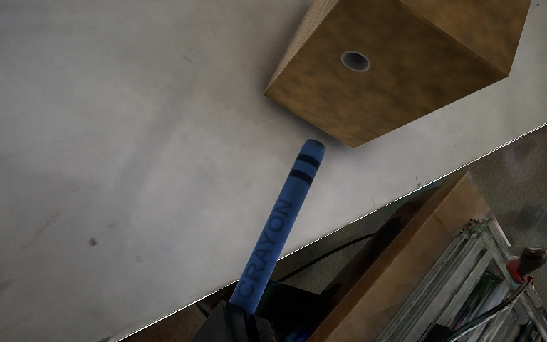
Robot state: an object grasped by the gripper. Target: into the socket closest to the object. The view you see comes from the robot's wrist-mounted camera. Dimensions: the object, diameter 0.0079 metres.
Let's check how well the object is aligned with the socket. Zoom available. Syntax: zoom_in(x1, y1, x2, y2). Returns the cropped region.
zoom_in(160, 10, 440, 290)
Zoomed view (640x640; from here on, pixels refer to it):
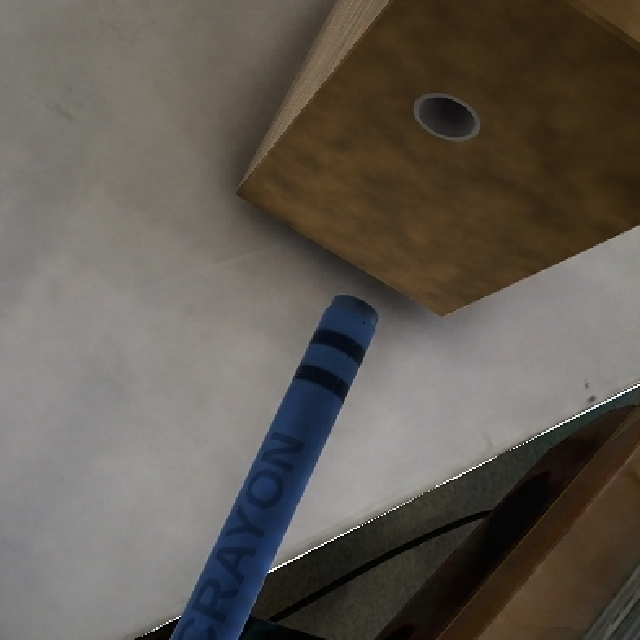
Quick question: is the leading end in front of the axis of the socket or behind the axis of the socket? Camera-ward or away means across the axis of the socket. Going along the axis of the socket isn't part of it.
Behind
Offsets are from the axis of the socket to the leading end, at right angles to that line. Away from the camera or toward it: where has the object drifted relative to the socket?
Away from it
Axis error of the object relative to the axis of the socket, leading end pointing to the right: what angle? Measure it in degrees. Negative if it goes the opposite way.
0
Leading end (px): (356, 306)
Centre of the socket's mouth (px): (446, 117)
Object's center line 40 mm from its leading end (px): (239, 562)
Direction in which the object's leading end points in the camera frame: [0.42, -0.86, 0.30]
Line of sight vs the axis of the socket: 54 degrees
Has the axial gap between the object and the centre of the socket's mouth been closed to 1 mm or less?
No
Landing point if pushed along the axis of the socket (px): (433, 134)
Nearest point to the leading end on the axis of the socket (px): (366, 295)
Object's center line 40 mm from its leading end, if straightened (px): (240, 563)
